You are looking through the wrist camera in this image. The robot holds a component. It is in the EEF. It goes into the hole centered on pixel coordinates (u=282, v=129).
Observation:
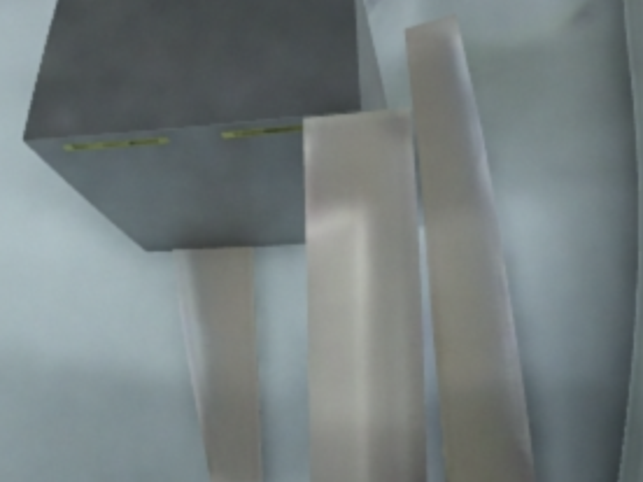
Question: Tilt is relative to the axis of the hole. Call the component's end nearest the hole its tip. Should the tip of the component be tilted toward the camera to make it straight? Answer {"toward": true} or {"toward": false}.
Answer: {"toward": false}
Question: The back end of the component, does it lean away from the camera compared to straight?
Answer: Yes
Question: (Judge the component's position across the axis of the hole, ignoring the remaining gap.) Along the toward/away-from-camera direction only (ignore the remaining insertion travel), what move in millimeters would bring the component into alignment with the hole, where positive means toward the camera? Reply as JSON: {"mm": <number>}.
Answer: {"mm": -13.4}
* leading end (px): (356, 111)
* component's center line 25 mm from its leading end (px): (361, 215)
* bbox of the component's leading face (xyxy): [303, 107, 410, 115]
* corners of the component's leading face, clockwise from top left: (303, 113), (410, 107), (410, 109), (303, 115)
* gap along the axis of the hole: 2.9 mm
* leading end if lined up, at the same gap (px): (282, 140)
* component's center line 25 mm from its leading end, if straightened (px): (361, 211)
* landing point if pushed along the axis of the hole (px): (356, 100)
